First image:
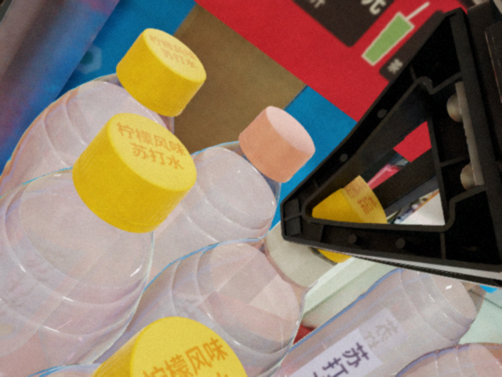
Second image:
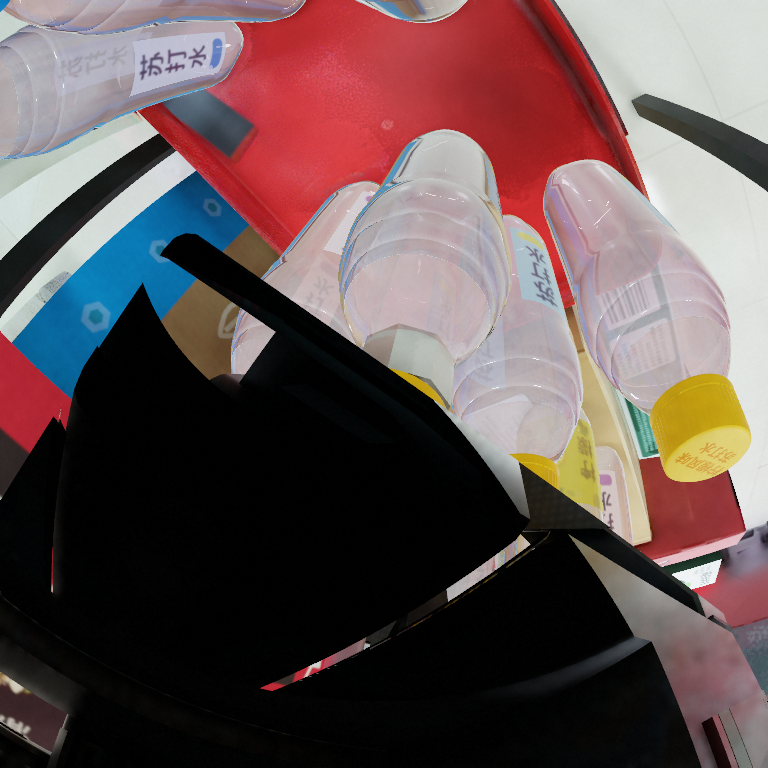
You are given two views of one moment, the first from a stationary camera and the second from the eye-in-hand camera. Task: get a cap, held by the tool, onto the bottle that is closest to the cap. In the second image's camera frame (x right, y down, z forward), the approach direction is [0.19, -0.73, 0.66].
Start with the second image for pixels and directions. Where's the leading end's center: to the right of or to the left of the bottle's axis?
left
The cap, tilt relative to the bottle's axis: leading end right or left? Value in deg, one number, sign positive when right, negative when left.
1
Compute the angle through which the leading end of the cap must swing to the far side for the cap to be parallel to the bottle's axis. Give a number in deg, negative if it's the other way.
-6
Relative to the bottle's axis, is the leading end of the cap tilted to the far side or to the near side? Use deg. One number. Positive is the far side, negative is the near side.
6
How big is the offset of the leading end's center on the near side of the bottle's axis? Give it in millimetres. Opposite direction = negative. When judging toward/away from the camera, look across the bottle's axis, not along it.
-2.4
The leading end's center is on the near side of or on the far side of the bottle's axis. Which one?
far side
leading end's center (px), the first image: [320, 224]
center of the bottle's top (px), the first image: [318, 235]
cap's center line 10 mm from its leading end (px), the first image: [341, 209]
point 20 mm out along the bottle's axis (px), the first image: [358, 200]
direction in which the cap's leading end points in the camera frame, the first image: [-0.70, 0.56, 0.44]
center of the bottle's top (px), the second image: [397, 405]
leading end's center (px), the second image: [384, 416]
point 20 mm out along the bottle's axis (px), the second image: [382, 476]
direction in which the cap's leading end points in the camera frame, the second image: [0.20, -0.66, 0.73]
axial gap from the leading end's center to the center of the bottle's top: 2.3 mm
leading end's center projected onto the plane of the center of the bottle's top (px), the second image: [386, 409]
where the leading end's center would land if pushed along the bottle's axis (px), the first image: [315, 228]
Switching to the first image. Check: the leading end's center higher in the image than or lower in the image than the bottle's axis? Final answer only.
higher
